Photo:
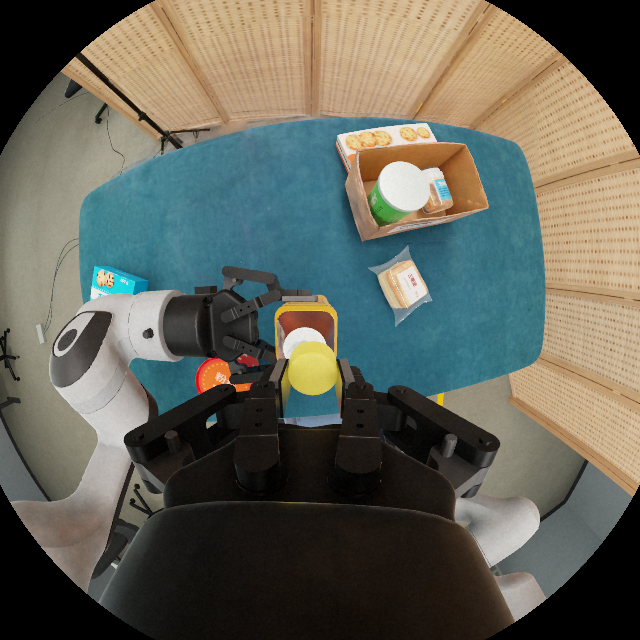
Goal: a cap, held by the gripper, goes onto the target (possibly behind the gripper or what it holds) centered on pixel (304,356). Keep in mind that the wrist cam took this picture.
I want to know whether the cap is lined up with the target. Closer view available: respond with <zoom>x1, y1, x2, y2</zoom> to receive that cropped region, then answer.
<zoom>270, 310, 370, 410</zoom>
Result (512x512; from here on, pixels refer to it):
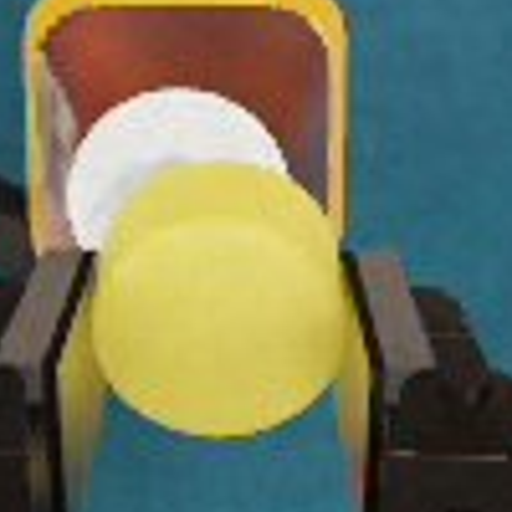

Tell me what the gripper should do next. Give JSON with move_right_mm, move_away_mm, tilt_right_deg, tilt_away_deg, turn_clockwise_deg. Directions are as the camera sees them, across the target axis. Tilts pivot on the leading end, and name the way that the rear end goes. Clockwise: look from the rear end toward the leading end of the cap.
{"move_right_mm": -5.9, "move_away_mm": -2.0, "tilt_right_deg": -1, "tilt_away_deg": -9, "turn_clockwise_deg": 0}
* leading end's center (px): [218, 267]
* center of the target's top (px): [175, 235]
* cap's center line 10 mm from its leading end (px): [219, 306]
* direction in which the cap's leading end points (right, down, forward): [-0.03, -0.32, 0.95]
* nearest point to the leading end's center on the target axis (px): [174, 250]
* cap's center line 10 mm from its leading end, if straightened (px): [218, 294]
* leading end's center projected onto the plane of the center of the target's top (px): [218, 251]
